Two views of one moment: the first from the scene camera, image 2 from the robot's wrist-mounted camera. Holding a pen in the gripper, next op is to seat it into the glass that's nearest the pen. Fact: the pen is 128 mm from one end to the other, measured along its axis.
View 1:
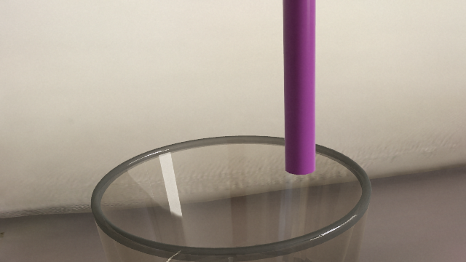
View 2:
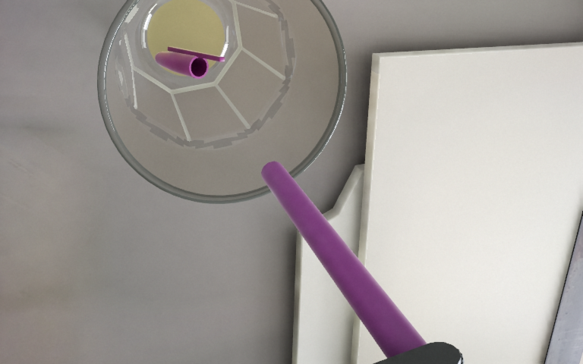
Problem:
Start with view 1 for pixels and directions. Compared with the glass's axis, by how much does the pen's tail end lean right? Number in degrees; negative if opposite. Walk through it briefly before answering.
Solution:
Leading end at [300, 168]
30 mm back along its center line: [299, 63]
If it were straight, that would be at [298, 63]
The difference has a component of 1.1 px right
At about 3.82 px/mm, that's 1.1 / 3.82 = 0.3 mm
Its tail end leans asin(0.3 / 30) = 1° that way, so its leading end points left
=> 1

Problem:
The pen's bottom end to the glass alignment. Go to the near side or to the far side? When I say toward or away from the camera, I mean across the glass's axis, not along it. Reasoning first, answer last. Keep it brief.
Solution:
View 1: leading end at [300, 168], glass at [230, 181]
View 2: leading end at [272, 172], glass at [230, 89]
Let g be the gap along the axis, d the offset away from view 1's camera, and s the offset to the right in view 1
s ≈ 20.8 mm
In view 1 it looks 2.3 mm out along the axis: 0.92 g + 0.4 d - 0.02 s = 2.3
In view 2 it looks -7.7 mm across the axis (right is positive): 0.86 d + 0.51 s = -7.7
Solving: g = 12.2 mm, d = -21.3 mm
=> Far side

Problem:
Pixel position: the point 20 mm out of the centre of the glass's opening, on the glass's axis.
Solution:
[227, 121]

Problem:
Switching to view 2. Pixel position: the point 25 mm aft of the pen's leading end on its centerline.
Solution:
[294, 201]

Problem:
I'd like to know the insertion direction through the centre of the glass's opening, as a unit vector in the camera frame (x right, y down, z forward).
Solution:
[-0.30, -0.38, 0.88]

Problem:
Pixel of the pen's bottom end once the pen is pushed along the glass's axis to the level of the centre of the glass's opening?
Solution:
[263, 160]

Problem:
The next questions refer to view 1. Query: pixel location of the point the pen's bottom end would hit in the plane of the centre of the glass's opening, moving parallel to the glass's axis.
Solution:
[300, 209]

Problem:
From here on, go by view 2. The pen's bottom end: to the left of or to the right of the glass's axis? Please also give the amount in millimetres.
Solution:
Right, 11.4 mm

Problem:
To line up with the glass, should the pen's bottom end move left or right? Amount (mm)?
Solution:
Left, 11.4 mm
